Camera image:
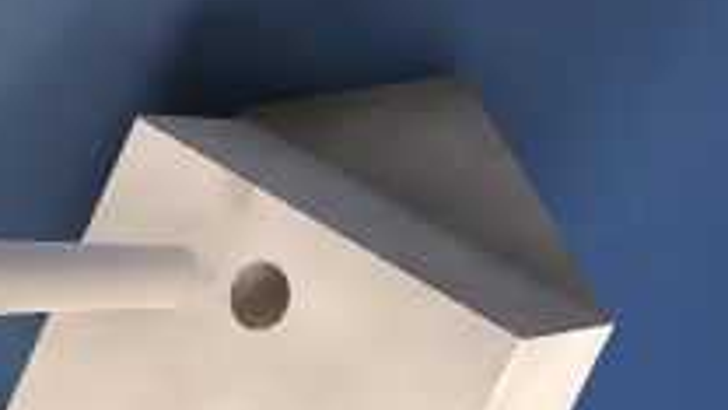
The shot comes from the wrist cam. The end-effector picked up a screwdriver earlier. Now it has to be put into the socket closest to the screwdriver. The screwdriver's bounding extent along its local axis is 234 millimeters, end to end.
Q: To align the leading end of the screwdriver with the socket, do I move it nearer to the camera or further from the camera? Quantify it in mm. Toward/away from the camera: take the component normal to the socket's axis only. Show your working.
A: Leading end at [210, 275], socket at [259, 296]
Gap along the axis ≈ 6.8 mm
Pushed straight in, it lands at [240, 273]
Its miss has a component of 16.1 px further from the camera
Scale that way ≈ 8.73 px/mm
Offset = 16.1 / 8.73 = 1.8 mm
Answer: Nearer, 1.8 mm
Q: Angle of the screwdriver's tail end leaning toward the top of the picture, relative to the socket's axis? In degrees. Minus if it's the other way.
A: 2
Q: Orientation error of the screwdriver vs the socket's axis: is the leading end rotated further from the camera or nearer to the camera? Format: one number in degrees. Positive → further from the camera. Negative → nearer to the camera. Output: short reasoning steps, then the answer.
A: If it were straight, the screwdriver would be seen about 28° from end-on
It's seen about 22° from end-on
Its tail end leans 28 - 22 = 6° nearer to the camera, so its leading end points further from the camera
Answer: 6
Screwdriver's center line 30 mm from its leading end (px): [83, 275]
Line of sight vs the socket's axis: 27°
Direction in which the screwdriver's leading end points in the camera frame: [0.50, 0.10, 0.86]
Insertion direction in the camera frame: [0.59, 0.06, 0.81]
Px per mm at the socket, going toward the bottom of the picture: 9.8
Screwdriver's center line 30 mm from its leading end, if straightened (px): [51, 288]
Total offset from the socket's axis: 3.1 mm
